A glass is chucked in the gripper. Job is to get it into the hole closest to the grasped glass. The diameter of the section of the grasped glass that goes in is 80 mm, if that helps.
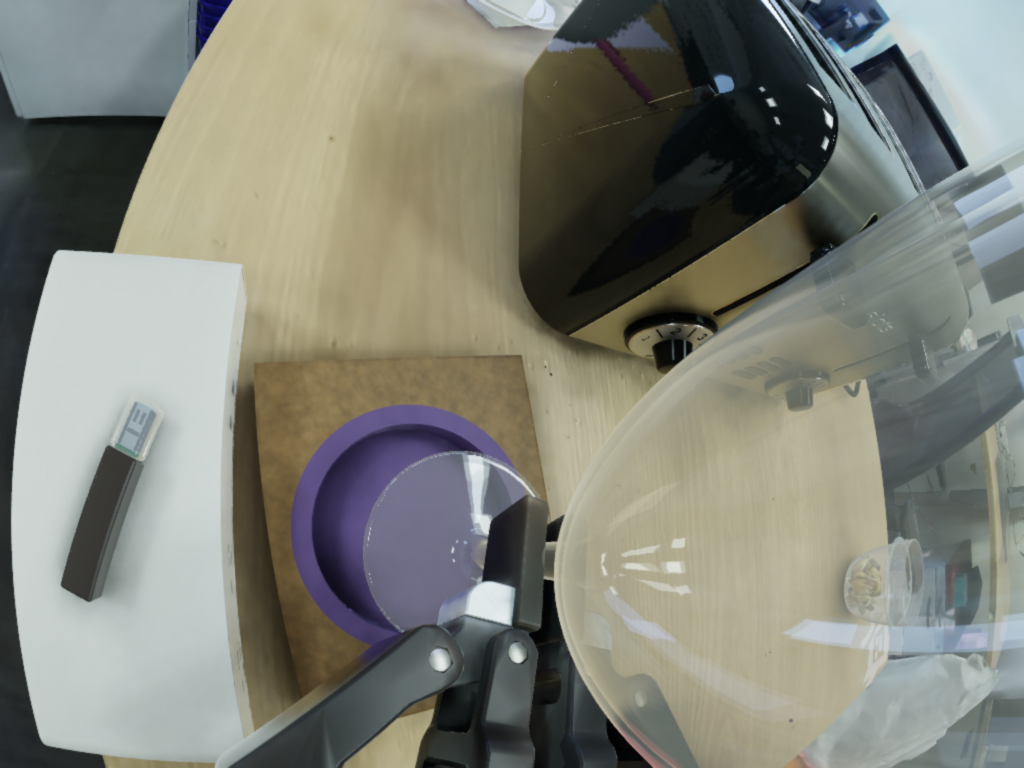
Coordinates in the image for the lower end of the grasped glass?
(465, 552)

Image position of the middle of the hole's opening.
(420, 529)

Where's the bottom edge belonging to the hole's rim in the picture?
(410, 634)

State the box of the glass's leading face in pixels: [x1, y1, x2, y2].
[363, 451, 553, 652]

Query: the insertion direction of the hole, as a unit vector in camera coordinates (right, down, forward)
[-0.47, 0.26, 0.84]

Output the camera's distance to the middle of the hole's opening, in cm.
19.0 cm

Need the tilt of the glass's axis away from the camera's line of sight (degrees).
22°

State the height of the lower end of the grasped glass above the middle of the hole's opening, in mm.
7.4 mm

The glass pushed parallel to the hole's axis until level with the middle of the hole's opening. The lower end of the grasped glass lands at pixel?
(458, 551)

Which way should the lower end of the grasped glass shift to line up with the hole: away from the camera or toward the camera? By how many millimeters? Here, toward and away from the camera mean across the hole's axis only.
Toward, 17.0 mm

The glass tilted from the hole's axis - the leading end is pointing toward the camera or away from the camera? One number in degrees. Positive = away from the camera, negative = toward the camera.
1

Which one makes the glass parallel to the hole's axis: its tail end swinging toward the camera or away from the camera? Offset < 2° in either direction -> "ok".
ok

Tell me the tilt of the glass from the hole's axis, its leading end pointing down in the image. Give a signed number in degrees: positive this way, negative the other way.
1

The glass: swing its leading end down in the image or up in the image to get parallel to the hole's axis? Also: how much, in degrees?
Up, 1°

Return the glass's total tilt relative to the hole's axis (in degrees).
1°
